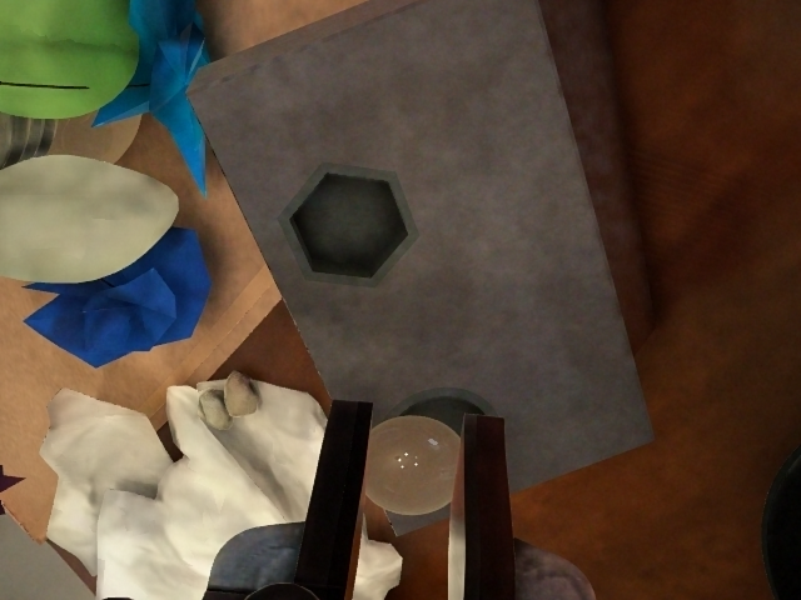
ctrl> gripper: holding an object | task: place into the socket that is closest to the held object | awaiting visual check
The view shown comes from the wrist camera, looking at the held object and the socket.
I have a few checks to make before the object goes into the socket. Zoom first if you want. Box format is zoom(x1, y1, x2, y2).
zoom(210, 230, 530, 550)
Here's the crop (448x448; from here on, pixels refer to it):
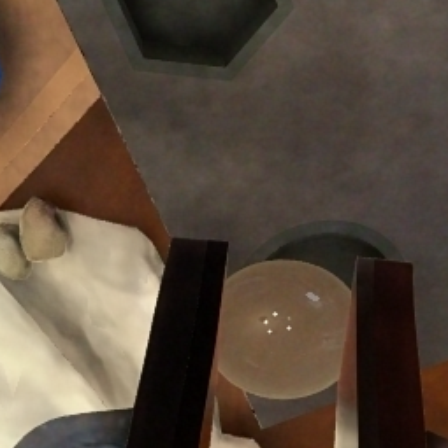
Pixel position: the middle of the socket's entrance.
[321, 296]
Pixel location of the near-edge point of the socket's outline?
[304, 234]
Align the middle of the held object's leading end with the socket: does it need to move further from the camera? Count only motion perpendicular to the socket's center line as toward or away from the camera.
yes
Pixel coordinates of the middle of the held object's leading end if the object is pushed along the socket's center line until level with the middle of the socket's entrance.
[267, 239]
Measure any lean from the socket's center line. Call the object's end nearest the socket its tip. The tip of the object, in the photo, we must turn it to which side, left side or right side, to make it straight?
left
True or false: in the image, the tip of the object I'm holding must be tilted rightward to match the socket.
False
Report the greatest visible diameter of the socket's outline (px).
151 px
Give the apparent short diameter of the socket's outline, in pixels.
120 px
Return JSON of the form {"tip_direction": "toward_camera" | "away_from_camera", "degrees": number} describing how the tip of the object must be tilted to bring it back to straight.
{"tip_direction": "away_from_camera", "degrees": 3.5}
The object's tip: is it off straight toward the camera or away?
Toward, by 3.5°.
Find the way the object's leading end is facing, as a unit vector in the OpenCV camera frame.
[0.05, -0.51, 0.86]
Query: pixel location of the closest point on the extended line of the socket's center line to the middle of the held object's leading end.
[342, 368]
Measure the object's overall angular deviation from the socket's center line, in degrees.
11.7 deg
